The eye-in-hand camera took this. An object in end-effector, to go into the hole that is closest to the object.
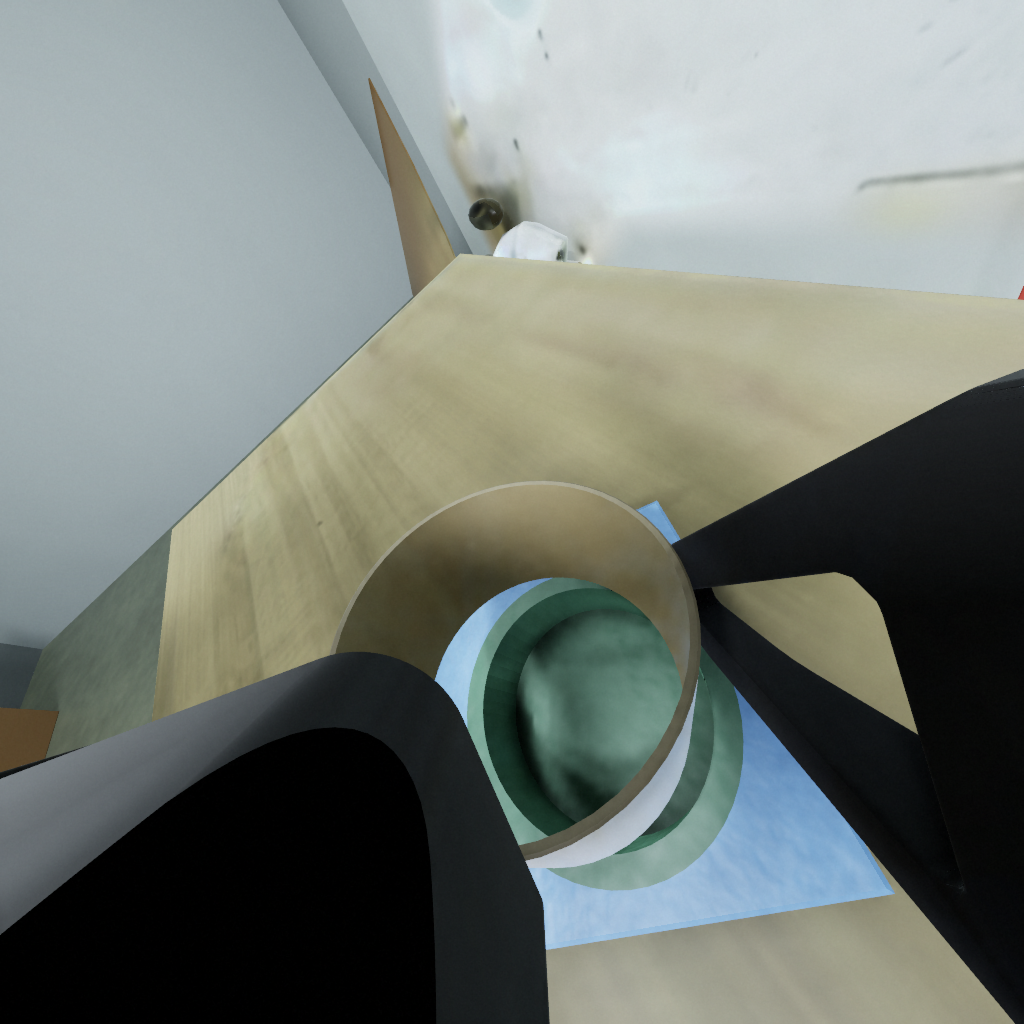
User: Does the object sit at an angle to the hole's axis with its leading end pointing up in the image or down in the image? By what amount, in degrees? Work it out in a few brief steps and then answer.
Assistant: Leading end at (545, 685)
30 mm back along its center line: (517, 643)
If it were straight, that would be at (499, 668)
The difference has a component of 29.4 px up in the image
At about 4.34 px/mm, that's 29.4 / 4.34 = 6.8 mm
Its rear end leans asin(6.8 / 30) = 13° that way, so its leading end points down in the image
Answer: Down, 13 deg
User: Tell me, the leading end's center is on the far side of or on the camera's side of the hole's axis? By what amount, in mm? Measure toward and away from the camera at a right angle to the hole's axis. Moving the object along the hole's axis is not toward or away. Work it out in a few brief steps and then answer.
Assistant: Leading end at (545, 685), hole at (582, 699)
Gap along the axis ≈ 25.4 mm
Pushed straight in, it lands at (572, 695)
Its miss has a component of 11.1 px away from the camera
Scale that way ≈ 2.81 px/mm
Offset = 11.1 / 2.81 = 4.0 mm
Answer: Far side, 4.0 mm
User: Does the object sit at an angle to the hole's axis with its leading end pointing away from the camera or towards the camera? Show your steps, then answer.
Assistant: Leading end at (545, 685)
30 mm back along its center line: (517, 643)
If it were straight, that would be at (499, 668)
The difference has a component of 8.1 px towards the camera
At about 3.57 px/mm, that's 8.1 / 3.57 = 2.3 mm
Its rear end leans asin(2.3 / 30) = 4° that way, so its leading end points away from the camera
Answer: Away
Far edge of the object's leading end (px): (444, 646)
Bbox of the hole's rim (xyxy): [483, 588, 713, 854]
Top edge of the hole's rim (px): (607, 589)
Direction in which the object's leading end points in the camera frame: [0.30, 0.67, 0.68]
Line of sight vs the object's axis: 23 deg
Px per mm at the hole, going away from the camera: 2.9
